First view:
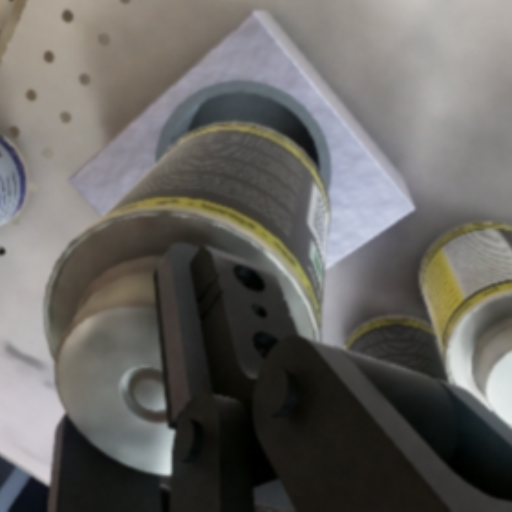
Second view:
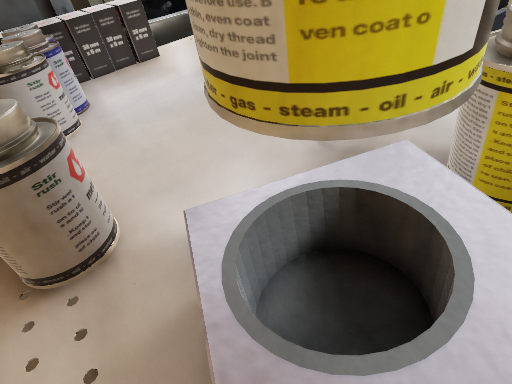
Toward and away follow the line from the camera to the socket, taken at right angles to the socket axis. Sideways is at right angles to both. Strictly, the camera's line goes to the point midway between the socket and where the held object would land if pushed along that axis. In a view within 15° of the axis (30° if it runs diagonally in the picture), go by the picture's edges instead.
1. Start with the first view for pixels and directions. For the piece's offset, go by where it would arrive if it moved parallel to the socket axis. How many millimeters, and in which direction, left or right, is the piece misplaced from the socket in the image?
6.6 mm, right
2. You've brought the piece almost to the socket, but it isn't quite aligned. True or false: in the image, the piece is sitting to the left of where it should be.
False
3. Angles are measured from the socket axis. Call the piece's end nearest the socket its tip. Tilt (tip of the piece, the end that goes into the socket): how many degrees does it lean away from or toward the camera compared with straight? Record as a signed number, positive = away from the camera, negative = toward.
-3.1°
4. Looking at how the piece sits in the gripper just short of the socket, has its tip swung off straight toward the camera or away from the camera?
Its tip has swung 3.1° toward the camera.
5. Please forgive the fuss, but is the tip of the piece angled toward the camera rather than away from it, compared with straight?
Yes
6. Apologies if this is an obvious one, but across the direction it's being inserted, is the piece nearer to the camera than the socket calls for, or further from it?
nearer
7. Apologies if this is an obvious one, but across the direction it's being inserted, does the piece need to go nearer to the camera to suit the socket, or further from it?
further
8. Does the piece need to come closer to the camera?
No.
